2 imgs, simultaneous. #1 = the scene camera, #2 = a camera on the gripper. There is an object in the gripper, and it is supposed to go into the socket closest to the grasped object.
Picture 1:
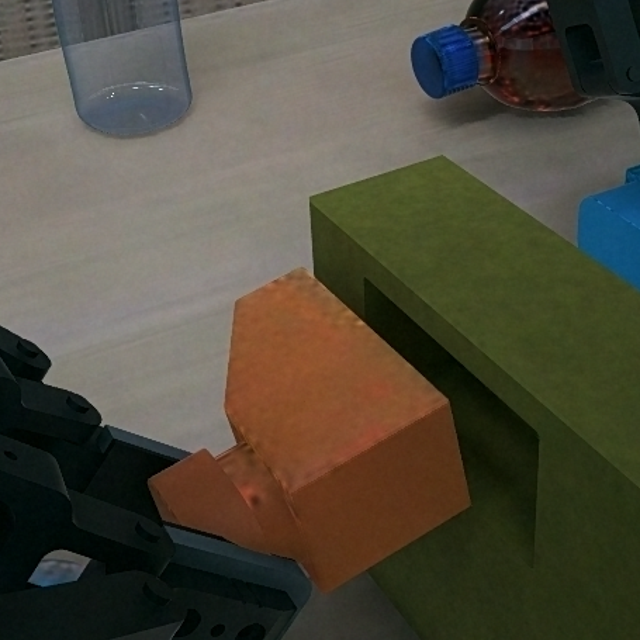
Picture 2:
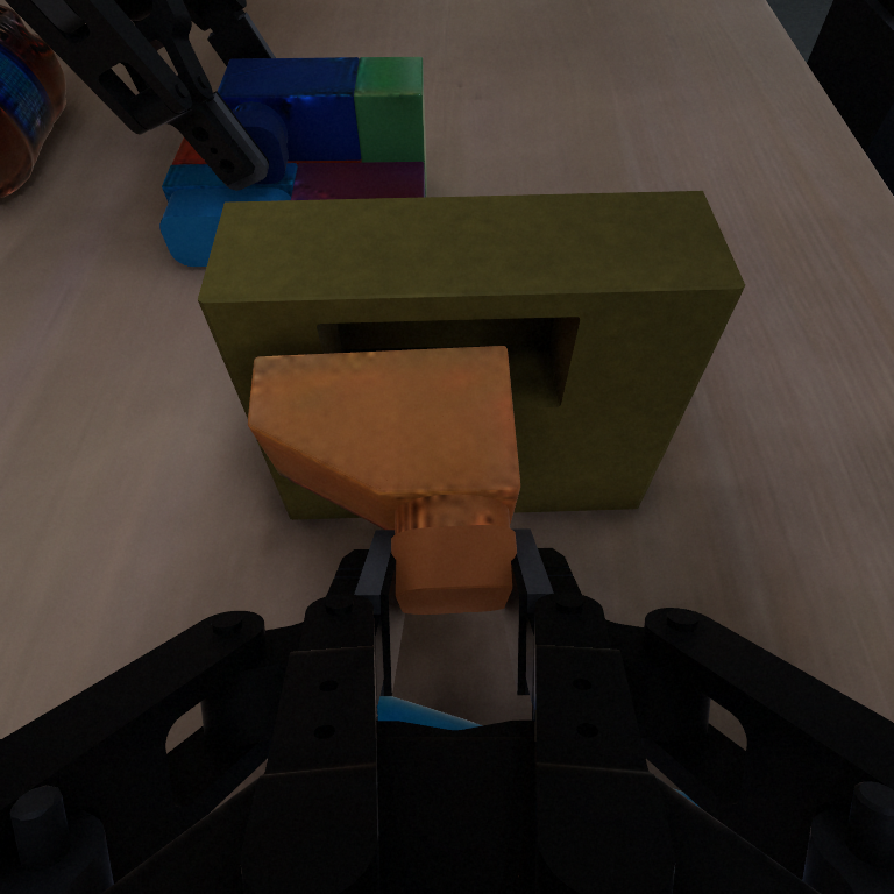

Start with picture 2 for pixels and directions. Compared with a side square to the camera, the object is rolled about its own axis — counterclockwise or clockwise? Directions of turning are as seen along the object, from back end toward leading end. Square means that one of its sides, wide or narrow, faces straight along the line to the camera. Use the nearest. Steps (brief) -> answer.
Across its leading end, its midline runs from (269, 388) to (502, 377)
Square to the camera, that would run from (267, 383) to (501, 382)
So it's rolled about 5° counterclockwise
=> counterclockwise
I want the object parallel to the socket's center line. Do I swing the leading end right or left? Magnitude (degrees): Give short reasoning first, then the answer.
Leading end at (386, 382)
30 mm back along its center line: (387, 490)
If it were straight, that would be at (383, 479)
The difference has a component of 2.6 px right
At about 4.21 px/mm, that's 2.6 / 4.21 = 0.6 mm
Its back end leans asin(0.6 / 30) = 1° that way, so its leading end points left
=> 1 degree right
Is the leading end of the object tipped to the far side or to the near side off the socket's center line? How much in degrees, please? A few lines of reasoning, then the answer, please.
If it were straight, the object would be seen about 49° from end-on
It's seen about 59° from end-on
Its back end leans 59 - 49 = 10° to the far side, so its leading end points to the near side
=> 10 degrees to the near side
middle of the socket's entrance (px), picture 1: (443, 414)
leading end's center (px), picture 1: (383, 378)
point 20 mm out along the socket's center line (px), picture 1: (362, 446)
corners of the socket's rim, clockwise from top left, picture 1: (363, 275), (539, 434), (533, 571), (368, 398)
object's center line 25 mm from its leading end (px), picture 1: (287, 432)
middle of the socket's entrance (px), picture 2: (448, 369)
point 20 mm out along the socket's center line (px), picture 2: (451, 428)
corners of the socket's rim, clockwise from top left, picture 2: (315, 323), (580, 316), (560, 407), (336, 413)
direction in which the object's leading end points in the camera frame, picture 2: [-0.05, -0.91, 0.42]
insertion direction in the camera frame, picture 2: [-0.03, -0.82, 0.58]
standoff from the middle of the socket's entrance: 4.9 mm
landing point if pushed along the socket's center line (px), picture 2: (387, 368)
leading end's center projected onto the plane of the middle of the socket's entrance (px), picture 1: (402, 371)
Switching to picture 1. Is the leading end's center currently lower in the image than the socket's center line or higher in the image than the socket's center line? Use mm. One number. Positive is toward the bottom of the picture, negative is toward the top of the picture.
-11.8
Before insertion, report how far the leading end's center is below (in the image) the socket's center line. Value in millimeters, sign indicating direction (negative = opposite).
-11.8
